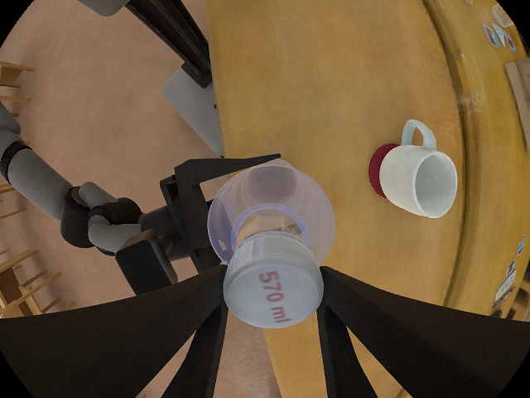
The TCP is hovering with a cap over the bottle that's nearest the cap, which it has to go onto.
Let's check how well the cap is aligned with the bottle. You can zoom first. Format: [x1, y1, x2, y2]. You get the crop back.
[210, 180, 340, 310]
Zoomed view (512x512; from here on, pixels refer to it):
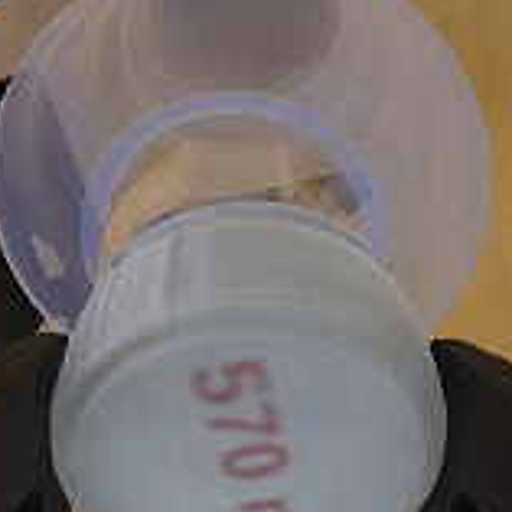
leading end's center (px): (247, 342)
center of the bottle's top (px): (227, 308)
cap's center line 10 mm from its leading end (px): (247, 406)
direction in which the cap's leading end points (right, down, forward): [0.02, -0.29, 0.96]
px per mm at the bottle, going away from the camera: 8.8
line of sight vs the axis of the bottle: 28°
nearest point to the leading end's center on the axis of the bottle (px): (226, 317)
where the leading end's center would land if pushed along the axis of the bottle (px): (247, 333)
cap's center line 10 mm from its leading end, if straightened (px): (245, 398)

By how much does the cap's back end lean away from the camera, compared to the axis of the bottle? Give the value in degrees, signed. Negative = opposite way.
5

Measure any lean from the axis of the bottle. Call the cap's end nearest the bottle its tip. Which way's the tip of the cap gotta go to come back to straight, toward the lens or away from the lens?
Away

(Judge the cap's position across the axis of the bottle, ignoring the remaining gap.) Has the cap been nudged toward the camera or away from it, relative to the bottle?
Away from it

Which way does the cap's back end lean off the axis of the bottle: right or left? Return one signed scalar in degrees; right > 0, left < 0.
1
